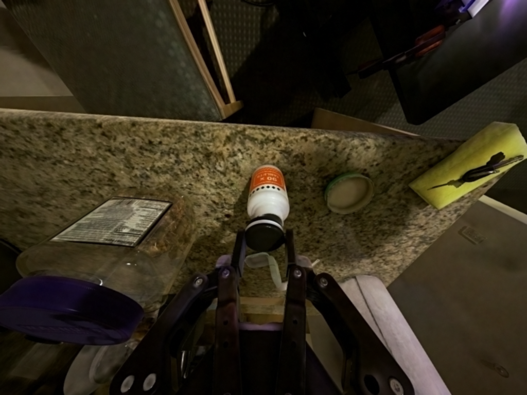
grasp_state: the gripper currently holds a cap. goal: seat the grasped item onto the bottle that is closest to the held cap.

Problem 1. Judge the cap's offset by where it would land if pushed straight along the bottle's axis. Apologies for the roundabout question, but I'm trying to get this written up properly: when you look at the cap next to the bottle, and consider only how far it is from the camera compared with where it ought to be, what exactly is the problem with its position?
It's too far from the camera

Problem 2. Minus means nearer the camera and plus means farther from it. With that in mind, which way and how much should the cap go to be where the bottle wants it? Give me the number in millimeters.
-5.2 mm

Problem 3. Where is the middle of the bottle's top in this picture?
(268, 224)

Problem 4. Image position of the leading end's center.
(264, 229)

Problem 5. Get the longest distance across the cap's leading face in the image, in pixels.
38 px

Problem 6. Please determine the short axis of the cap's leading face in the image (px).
26 px

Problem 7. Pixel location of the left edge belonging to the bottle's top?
(253, 224)

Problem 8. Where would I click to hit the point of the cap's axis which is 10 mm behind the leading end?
(264, 237)

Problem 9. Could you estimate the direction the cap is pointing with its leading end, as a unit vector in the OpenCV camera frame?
[0.00, -0.58, 0.82]

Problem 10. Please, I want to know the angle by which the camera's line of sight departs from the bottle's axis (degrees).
44°

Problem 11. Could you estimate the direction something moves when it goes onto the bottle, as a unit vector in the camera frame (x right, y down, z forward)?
[0.01, -0.56, 0.83]

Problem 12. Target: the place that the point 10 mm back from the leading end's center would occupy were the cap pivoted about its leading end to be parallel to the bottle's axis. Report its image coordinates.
(264, 237)

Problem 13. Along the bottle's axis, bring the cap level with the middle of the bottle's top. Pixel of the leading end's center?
(264, 227)
